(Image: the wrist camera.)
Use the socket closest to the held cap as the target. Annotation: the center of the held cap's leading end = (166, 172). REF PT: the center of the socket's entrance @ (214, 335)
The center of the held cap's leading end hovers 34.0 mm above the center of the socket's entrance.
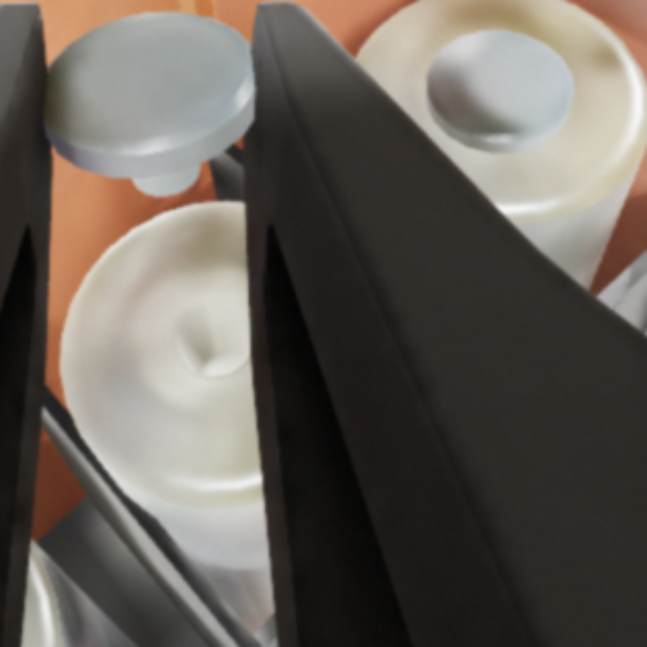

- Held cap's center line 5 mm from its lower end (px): (155, 122)
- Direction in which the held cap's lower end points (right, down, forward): [0.16, 0.75, 0.65]
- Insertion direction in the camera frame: [0.16, 0.57, 0.81]
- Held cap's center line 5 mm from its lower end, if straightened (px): (155, 134)
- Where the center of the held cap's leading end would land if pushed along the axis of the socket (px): (214, 351)

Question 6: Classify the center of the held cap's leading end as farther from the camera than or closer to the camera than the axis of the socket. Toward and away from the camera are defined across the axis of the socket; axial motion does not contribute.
Closer

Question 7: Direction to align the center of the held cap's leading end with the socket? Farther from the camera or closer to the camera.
Farther

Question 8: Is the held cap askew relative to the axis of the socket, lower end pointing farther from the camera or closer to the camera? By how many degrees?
Closer, 13°

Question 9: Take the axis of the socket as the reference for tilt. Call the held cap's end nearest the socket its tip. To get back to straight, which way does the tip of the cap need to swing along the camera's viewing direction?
Away from the camera
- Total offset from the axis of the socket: 2 mm
